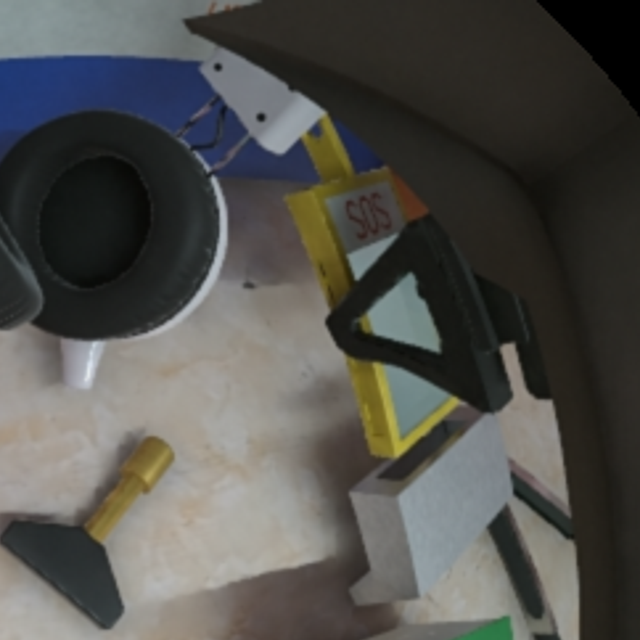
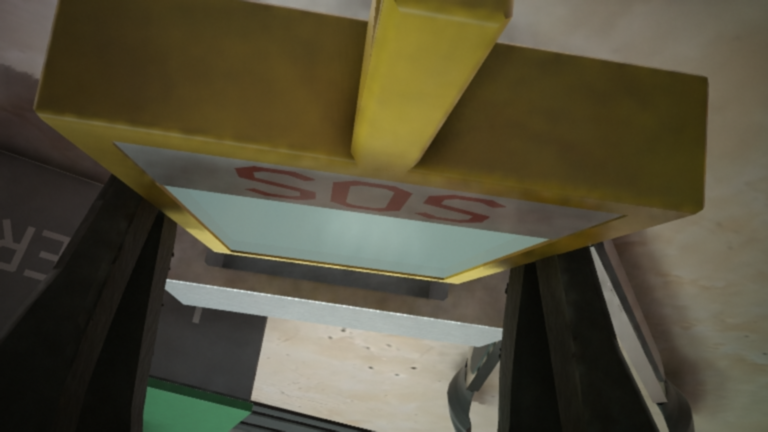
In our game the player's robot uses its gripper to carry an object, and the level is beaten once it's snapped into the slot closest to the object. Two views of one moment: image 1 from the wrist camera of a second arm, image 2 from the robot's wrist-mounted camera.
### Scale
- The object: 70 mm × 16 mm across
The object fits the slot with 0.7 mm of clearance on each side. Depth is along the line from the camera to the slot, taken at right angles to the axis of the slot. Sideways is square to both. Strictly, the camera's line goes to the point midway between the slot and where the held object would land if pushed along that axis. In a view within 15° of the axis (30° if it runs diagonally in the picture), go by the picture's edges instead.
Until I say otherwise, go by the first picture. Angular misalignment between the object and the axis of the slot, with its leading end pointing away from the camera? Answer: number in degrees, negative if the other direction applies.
4
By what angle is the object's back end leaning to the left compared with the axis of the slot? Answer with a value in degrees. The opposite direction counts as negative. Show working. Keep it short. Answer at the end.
Leading end at (418, 427)
50 mm back along its center line: (393, 326)
If it were straight, that would be at (384, 327)
The difference has a component of 9.1 px to the right
At about 1.98 px/mm, that's 9.1 / 1.98 = 4.6 mm
Its back end leans asin(4.6 / 50) = 5° that way, so its leading end points to the left
Answer: -5
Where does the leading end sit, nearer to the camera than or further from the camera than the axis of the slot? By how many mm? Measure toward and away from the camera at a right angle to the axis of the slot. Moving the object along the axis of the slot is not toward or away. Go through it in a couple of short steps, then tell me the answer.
The first picture: leading end at (418, 427), slot at (425, 447)
The second picture: leading end at (341, 240), slot at (331, 254)
Let g be the gap along the axis, d the offset away from the first picture's camera, and s the offset to the right in the first picture
s ≈ -0.7 mm
In the first picture it looks 10.0 mm out along the axis: 0.94 g + 0.34 d = 10.0
In the second picture it looks 2.0 mm across the axis (right is positive): 0.78 d + 0.63 s = 2.0
Solving: g = 9.5 mm, d = 3.1 mm
Answer: 3.1 mm further
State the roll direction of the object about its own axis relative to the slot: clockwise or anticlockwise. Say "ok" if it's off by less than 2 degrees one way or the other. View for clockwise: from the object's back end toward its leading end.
ok
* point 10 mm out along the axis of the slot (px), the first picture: (419, 428)
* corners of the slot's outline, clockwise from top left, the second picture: (215, 207), (453, 244), (447, 301), (203, 265)
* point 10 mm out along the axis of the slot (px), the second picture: (333, 246)
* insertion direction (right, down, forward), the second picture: [-0.12, 0.27, 0.96]
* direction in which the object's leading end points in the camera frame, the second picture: [-0.11, 0.16, 0.98]
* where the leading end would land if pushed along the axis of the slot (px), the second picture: (339, 247)
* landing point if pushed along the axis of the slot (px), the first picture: (423, 446)
